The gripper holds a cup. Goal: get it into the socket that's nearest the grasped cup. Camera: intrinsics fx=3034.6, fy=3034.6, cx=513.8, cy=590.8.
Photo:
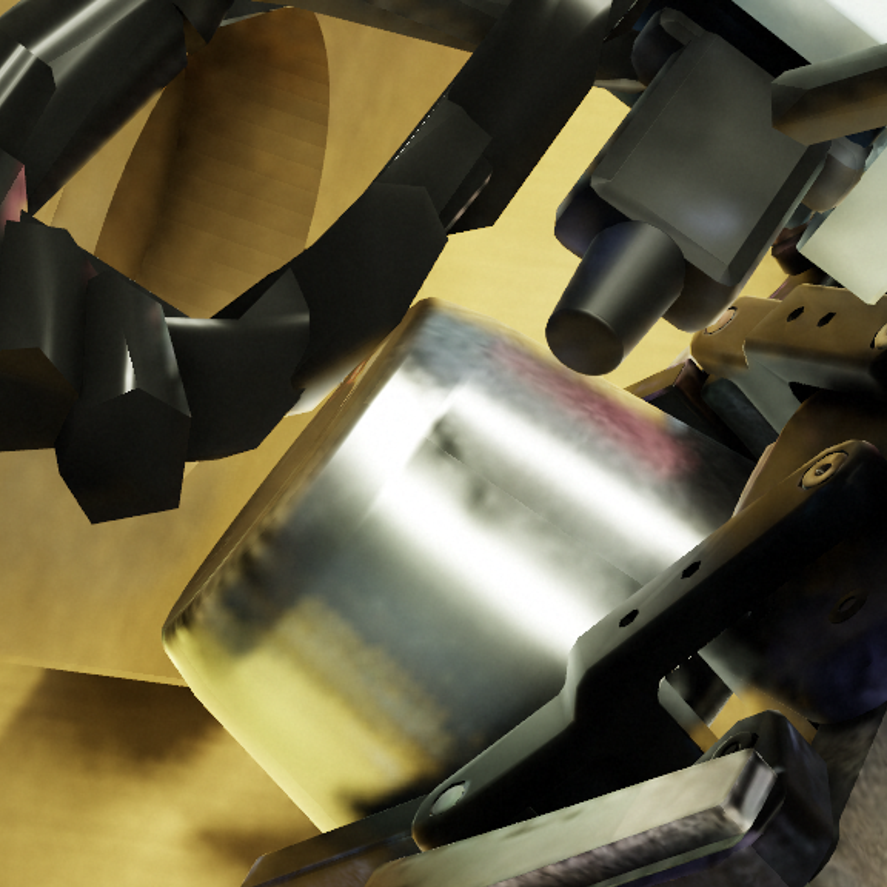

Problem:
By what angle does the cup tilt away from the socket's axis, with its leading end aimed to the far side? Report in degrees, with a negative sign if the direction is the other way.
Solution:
-21
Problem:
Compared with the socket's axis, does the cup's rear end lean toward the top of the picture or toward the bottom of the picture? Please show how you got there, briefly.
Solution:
Leading end at [289, 463]
30 mm back along its center line: [472, 606]
If it were straight, that would be at [502, 543]
The difference has a component of 73.4 px toward the bottom of the picture
At about 7.81 px/mm, that's 73.4 / 7.81 = 9.4 mm
Its rear end leans asin(9.4 / 30) = 18° that way, so its leading end points toward the top of the picture
=> Down
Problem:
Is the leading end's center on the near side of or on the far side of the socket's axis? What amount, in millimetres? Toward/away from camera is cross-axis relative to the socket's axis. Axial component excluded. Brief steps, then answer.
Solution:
Leading end at [289, 463], socket at [206, 255]
Gap along the axis ≈ 14.3 mm
Pushed straight in, it lands at [191, 427]
Its miss has a component of 43.6 px to the far side
Scale that way ≈ 2.79 px/mm
Offset = 43.6 / 2.79 = 15.6 mm
=> Far side, 15.6 mm
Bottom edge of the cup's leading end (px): [153, 637]
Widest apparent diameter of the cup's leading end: 442 px
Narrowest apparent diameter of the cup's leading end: 25 px
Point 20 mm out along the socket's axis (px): [351, 307]
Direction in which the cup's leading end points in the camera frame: [-0.78, -0.61, -0.14]
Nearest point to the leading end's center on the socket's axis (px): [309, 292]
